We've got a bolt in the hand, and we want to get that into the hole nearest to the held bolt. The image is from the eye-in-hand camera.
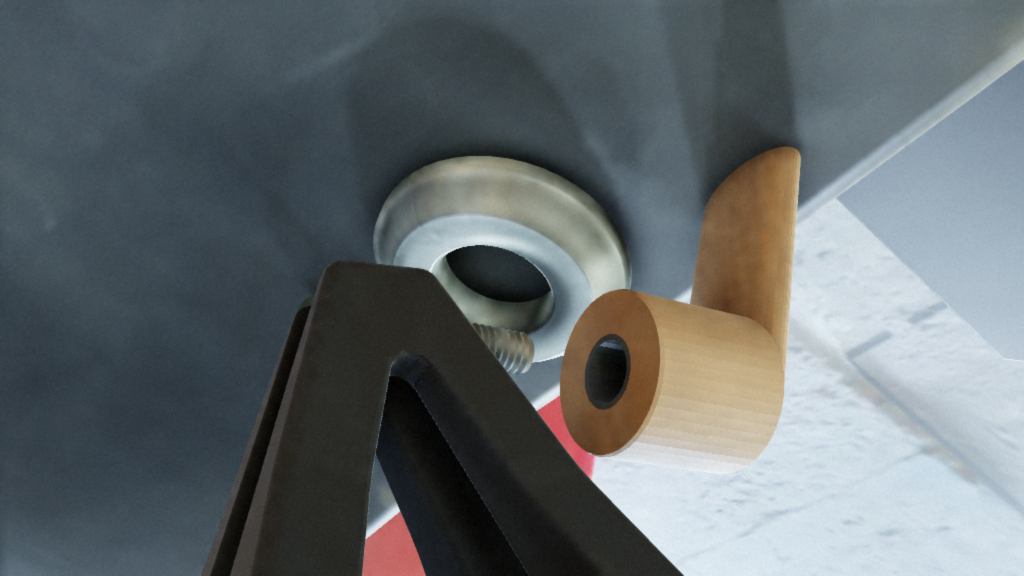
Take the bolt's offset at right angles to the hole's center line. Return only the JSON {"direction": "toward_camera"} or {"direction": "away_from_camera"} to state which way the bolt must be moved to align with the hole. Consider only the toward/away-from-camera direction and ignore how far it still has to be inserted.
{"direction": "toward_camera"}

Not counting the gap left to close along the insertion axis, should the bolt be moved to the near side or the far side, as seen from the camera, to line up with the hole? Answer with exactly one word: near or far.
near

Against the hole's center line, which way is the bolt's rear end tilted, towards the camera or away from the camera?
away

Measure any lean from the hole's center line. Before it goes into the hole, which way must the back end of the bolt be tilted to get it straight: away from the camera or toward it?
The back end must be tilted 4.6° toward the camera.
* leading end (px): [525, 354]
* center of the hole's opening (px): [606, 371]
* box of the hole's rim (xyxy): [588, 340, 626, 403]
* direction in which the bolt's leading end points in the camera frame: [0.88, 0.19, 0.43]
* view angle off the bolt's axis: 63.2°
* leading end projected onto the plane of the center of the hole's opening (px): [575, 364]
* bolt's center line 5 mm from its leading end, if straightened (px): [494, 348]
